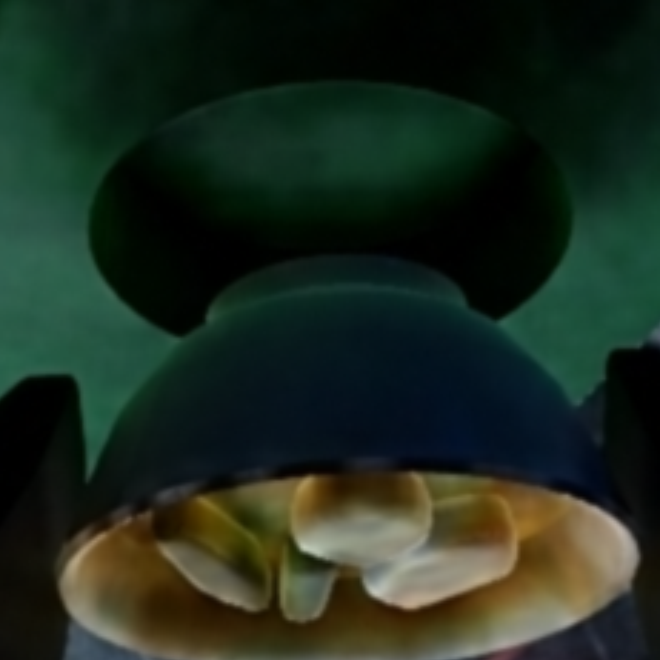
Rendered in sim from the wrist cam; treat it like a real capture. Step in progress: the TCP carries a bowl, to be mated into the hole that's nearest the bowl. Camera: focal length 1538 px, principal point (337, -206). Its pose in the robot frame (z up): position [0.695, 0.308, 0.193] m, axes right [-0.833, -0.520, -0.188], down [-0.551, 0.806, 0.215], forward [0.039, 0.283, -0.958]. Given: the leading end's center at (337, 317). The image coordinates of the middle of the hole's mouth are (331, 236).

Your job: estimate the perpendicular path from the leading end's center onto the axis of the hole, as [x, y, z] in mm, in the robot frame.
[0.4, -0.3, 0.3]
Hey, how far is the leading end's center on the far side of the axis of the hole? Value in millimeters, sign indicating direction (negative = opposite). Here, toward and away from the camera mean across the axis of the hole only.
0.5
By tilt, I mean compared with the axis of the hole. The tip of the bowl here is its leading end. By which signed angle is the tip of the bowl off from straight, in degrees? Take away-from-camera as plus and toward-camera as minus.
-5°
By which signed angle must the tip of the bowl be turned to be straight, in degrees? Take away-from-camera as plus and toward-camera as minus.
+5°
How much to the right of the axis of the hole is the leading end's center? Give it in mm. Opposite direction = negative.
0.3
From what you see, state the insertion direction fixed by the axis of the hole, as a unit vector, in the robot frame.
[0.41, -0.28, -0.87]
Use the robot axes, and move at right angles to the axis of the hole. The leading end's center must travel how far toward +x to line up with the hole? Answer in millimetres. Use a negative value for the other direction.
0.4
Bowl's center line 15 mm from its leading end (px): (347, 509)
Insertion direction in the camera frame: [-0.03, -0.64, 0.77]
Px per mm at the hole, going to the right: 11.8
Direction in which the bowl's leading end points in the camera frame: [-0.05, -0.71, 0.70]
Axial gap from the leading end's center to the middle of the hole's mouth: 7.3 mm
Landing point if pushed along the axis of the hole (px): (334, 240)
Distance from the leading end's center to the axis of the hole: 0.6 mm
